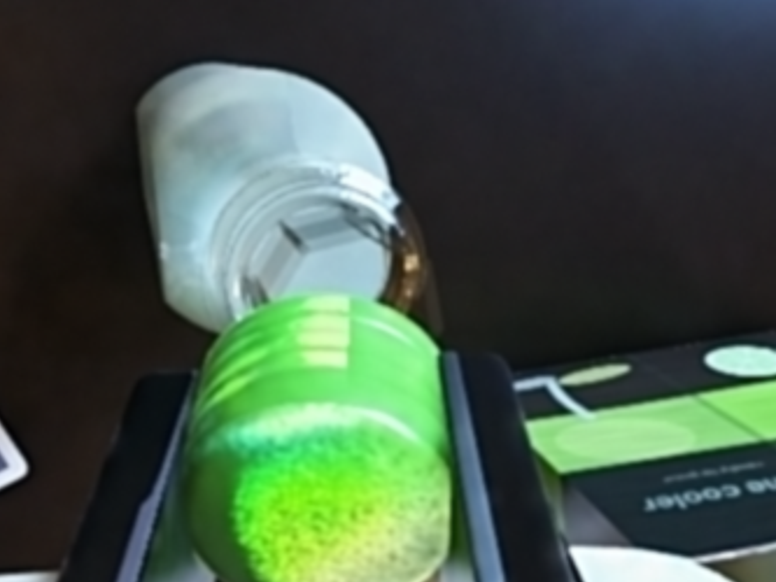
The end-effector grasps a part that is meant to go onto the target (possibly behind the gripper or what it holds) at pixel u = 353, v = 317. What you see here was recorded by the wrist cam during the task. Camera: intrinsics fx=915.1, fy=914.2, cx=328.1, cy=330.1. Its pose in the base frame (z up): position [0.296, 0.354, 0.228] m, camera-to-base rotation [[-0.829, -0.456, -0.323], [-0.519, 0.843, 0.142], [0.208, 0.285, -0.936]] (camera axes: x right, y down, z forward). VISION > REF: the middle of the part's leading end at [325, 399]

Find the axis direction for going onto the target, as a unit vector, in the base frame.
[0.00, 0.00, -1.00]

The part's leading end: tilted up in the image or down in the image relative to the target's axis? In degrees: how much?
15.7° up

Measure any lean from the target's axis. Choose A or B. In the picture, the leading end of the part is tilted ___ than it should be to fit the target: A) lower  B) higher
B

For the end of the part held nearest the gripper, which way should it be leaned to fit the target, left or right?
right

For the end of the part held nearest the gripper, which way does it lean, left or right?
left

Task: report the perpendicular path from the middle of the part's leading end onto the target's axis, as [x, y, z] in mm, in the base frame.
[-0.2, -8.0, 0.0]

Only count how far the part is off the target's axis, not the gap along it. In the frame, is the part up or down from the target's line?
It's down from the line in the frame.

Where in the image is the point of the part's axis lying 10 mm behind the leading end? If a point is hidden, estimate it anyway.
[321, 463]

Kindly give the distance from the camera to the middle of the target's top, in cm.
9.9 cm

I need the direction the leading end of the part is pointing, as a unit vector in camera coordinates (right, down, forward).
[0.04, -0.54, 0.84]

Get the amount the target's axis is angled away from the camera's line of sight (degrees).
21.0

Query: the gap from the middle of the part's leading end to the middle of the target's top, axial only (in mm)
6.3

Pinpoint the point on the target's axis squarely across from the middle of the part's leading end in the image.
[368, 334]

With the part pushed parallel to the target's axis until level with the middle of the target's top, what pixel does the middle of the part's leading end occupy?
[313, 378]
